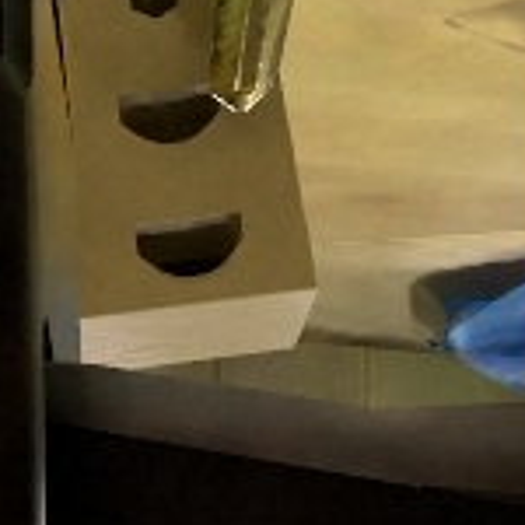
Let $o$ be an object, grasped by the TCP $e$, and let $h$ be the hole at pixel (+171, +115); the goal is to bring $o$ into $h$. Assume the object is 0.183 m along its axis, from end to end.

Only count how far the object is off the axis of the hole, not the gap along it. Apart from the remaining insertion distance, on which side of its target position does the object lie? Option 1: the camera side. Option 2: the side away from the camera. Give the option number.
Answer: 2

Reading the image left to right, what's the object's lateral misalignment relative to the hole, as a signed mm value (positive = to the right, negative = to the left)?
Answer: +10 mm

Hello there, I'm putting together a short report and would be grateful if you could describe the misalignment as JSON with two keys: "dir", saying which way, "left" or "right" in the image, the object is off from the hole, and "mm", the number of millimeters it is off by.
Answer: {"dir": "right", "mm": 10}
